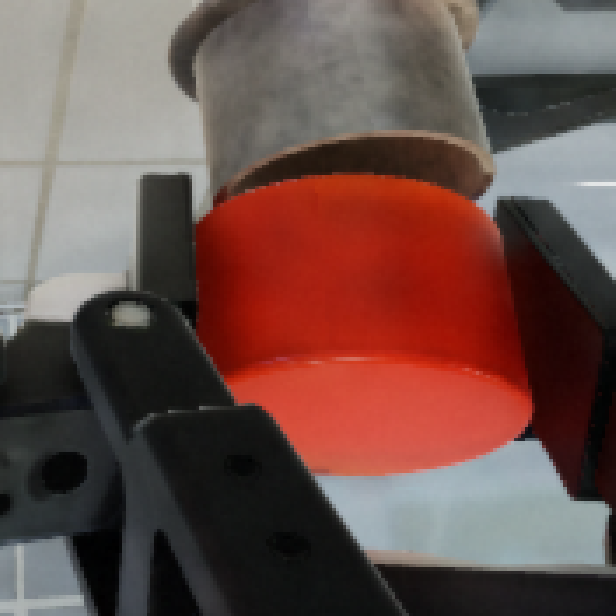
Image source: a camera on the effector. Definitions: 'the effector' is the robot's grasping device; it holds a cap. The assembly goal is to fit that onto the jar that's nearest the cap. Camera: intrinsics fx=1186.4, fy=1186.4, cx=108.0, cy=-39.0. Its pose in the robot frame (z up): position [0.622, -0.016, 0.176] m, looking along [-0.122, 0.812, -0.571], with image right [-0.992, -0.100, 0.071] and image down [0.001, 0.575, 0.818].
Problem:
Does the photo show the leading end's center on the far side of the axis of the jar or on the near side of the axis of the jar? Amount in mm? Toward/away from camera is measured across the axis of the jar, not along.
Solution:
7 mm to the far side
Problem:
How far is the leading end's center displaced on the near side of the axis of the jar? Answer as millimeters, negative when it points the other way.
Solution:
-7
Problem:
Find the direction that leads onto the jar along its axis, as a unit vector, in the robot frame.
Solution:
[0.00, 0.00, -1.00]
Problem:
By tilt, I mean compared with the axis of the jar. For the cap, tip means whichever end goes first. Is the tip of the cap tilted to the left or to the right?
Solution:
The tip is tilted to the right.
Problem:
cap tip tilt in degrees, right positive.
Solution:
5
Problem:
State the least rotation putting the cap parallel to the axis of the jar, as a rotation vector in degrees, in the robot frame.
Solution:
[-4, -7, 0]
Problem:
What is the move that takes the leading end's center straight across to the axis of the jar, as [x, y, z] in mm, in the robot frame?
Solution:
[-0.5, -8.1, 0.0]
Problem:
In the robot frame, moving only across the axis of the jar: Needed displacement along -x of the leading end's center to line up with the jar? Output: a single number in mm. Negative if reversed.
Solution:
0
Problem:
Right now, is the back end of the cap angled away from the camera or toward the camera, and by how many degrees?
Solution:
Toward the camera, 6 degrees
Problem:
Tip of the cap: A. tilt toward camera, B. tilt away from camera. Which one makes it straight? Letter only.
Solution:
A
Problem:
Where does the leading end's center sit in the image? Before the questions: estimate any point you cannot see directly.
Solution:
(339, 250)
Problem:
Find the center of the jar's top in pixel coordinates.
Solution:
(352, 194)
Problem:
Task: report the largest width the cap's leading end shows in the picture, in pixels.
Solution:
317
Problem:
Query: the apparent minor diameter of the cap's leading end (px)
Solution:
142
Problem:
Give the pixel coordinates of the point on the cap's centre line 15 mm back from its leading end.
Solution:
(349, 358)
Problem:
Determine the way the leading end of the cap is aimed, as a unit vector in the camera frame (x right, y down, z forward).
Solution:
[0.04, -0.77, 0.64]
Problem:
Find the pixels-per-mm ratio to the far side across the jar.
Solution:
2.9
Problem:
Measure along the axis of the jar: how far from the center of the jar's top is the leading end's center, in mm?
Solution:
5 mm
